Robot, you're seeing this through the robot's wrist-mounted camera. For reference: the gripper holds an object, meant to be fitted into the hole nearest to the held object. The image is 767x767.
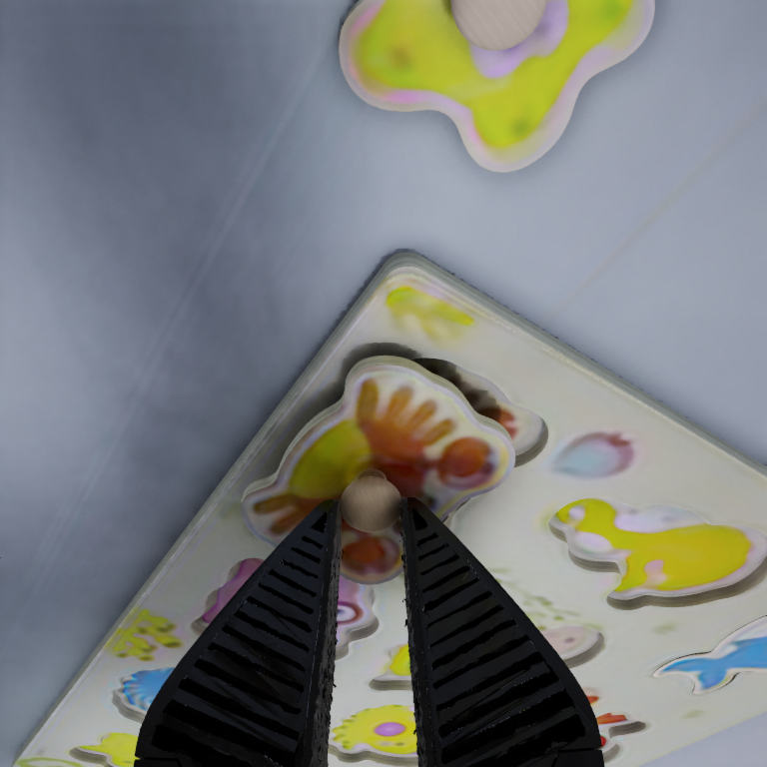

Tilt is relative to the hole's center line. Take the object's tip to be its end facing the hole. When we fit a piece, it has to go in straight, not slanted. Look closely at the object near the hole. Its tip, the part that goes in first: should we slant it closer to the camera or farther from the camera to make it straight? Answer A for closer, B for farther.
A

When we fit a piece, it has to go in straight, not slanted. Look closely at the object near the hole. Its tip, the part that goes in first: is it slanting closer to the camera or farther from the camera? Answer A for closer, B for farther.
B

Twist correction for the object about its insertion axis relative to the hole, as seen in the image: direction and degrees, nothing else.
counterclockwise 3°

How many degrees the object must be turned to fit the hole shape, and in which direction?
3° counterclockwise

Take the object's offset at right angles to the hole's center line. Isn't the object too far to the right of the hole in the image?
No

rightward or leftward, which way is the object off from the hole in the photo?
leftward

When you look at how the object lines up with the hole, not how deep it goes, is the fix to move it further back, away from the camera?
Yes

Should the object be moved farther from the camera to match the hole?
Yes

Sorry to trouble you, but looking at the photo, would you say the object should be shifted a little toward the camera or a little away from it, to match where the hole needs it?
away
